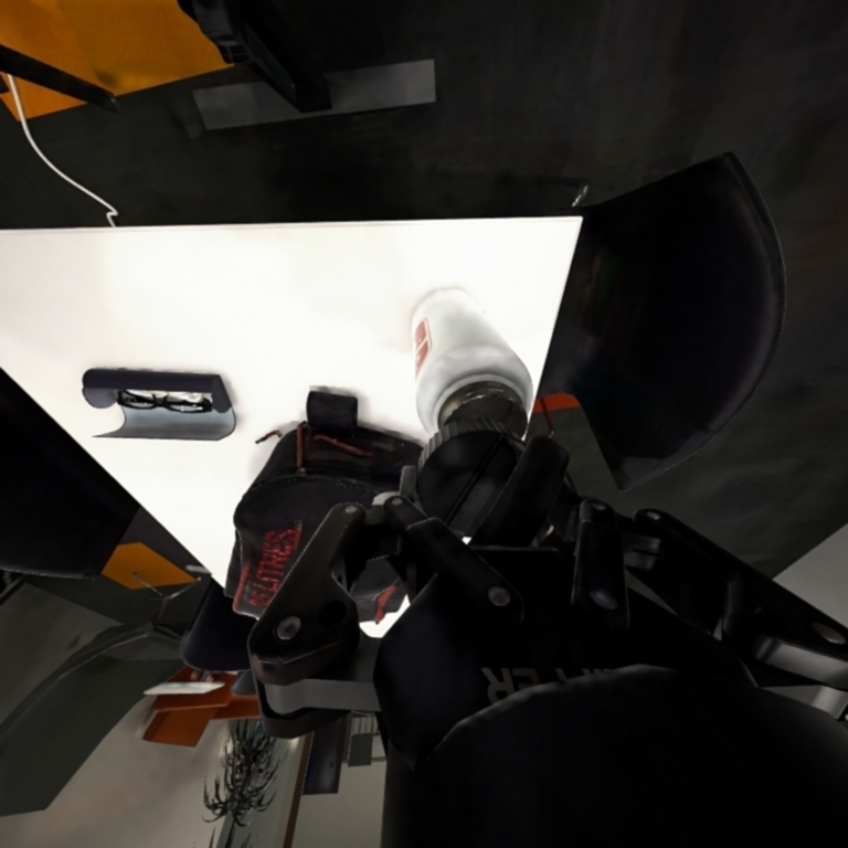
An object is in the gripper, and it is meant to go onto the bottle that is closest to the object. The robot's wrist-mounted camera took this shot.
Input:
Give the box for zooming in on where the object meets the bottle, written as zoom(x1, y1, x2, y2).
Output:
zoom(310, 330, 620, 640)
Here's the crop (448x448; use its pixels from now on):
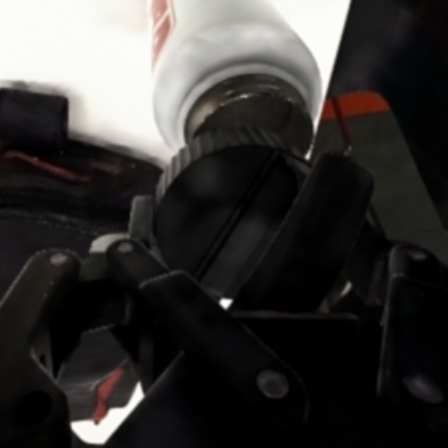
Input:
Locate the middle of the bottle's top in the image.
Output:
(251, 146)
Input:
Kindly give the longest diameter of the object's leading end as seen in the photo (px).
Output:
158
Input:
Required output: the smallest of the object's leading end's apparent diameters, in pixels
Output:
138
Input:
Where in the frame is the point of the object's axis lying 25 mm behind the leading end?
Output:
(246, 232)
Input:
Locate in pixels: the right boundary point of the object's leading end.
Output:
(312, 176)
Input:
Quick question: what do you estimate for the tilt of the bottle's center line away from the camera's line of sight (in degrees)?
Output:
41
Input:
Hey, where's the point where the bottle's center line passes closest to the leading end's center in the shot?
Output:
(263, 179)
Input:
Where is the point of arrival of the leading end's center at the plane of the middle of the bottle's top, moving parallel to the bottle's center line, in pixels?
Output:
(226, 165)
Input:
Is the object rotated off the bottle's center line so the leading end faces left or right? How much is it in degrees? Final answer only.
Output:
3 degrees left
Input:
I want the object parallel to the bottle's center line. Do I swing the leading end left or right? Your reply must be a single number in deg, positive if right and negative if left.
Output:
3
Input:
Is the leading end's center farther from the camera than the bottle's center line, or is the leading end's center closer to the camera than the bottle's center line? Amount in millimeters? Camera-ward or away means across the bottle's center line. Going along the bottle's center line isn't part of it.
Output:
7 mm farther
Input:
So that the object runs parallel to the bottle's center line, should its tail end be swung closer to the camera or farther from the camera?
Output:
farther
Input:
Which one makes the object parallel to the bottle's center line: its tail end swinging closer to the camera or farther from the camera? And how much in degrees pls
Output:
17 degrees farther
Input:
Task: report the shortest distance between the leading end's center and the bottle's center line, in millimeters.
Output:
16
